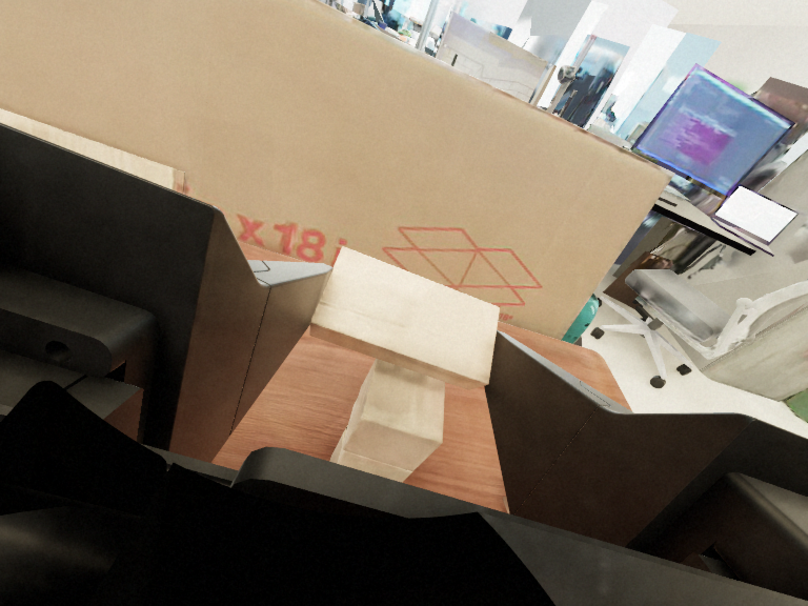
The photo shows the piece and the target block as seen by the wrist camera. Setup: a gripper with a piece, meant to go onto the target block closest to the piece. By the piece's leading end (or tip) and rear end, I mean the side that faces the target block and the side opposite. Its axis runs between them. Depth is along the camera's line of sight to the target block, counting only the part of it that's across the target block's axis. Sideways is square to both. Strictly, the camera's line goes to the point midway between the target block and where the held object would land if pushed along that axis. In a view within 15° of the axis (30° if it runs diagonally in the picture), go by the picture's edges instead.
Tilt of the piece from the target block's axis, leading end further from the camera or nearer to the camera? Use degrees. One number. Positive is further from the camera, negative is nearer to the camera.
23
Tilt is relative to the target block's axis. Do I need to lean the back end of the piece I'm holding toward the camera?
No.
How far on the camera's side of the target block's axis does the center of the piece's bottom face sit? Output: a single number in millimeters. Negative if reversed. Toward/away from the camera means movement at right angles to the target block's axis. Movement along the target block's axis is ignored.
-11
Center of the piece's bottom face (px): [402, 327]
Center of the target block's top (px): [408, 393]
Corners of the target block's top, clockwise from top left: [377, 350], [446, 374], [444, 444], [360, 418]
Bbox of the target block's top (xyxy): [360, 350, 446, 444]
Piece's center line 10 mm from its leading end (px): [410, 318]
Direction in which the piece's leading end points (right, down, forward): [-0.28, 0.36, 0.89]
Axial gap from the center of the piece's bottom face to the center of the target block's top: 17 mm
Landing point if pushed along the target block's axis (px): [388, 353]
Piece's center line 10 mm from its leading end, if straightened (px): [412, 308]
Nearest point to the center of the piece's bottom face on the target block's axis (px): [426, 368]
